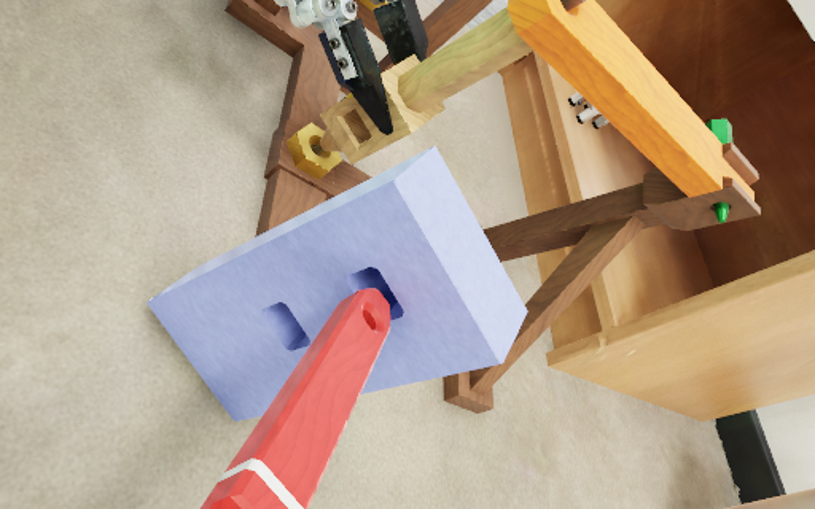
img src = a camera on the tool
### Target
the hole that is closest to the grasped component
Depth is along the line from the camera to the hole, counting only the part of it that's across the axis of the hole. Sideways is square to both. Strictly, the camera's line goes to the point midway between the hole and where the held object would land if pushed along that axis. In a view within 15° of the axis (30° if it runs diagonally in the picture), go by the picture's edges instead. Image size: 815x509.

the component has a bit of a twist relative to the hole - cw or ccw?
ccw
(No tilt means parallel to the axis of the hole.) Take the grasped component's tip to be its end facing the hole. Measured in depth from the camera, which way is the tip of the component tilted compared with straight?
Away from the camera
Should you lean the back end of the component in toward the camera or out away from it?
away
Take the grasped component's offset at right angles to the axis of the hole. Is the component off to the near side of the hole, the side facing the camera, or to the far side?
far
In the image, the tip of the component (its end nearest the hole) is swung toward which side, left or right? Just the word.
left
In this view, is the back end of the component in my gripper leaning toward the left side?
No
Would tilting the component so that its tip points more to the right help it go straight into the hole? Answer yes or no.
yes
